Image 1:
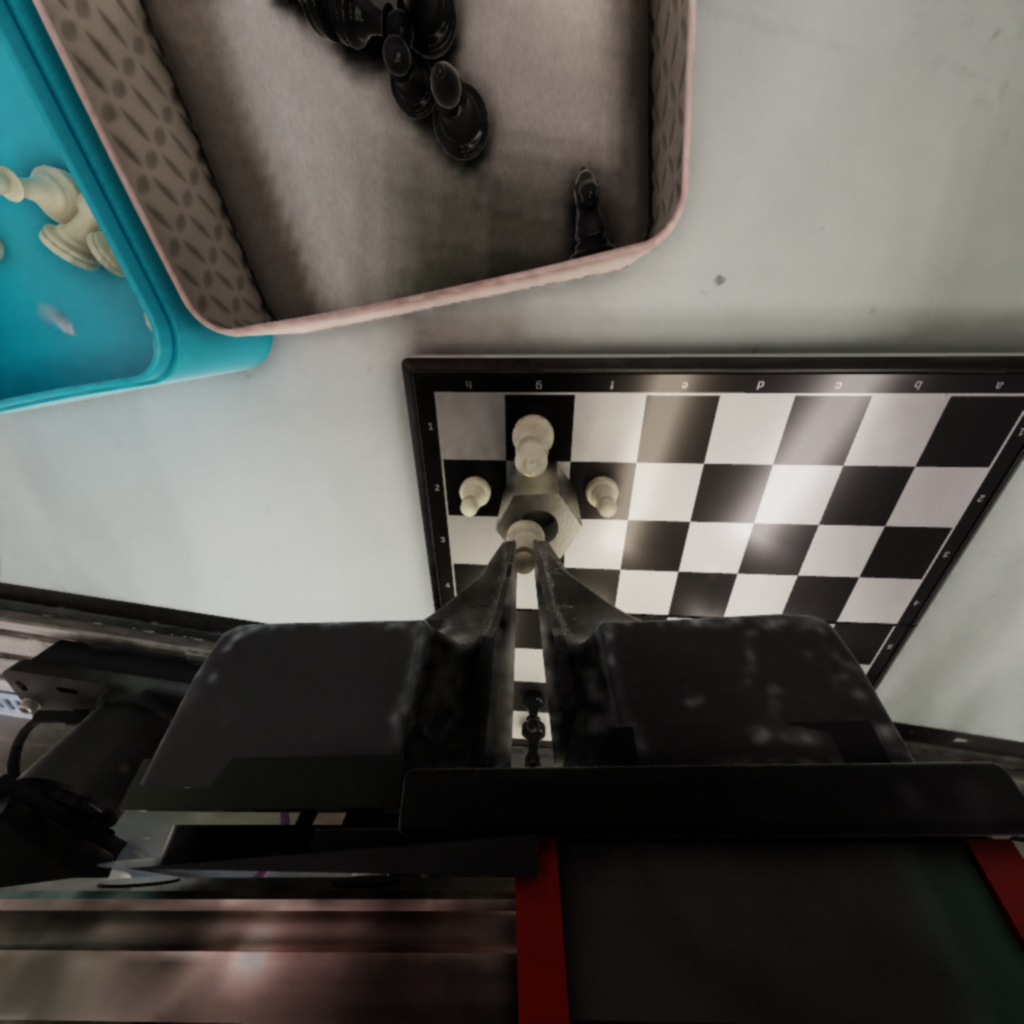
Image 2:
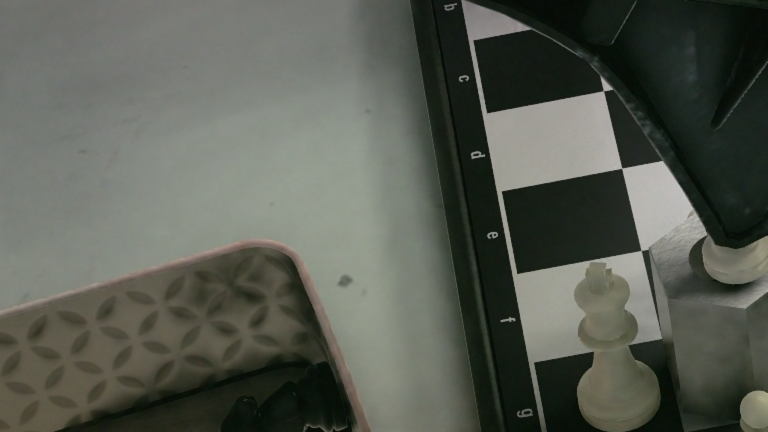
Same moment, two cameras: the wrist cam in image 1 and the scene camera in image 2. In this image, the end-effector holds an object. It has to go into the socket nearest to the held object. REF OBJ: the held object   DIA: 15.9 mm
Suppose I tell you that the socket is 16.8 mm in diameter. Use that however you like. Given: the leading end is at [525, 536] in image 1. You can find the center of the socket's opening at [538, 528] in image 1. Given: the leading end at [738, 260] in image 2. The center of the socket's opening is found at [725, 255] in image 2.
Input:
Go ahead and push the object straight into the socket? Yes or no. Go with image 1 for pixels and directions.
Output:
No. Shift the object 5.1 mm to the right and 2.7 mm nearer to the camera. Then guide it straight in.
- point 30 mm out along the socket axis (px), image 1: [537, 570]
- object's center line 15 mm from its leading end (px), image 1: [524, 555]
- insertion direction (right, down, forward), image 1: [0.07, -0.46, 0.89]
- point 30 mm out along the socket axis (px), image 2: [712, 160]
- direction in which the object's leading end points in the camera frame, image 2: [0.19, 0.72, 0.66]
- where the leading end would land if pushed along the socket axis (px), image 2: [739, 269]
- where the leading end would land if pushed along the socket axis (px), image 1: [526, 532]
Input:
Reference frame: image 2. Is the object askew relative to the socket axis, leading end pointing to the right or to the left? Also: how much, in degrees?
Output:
1° right
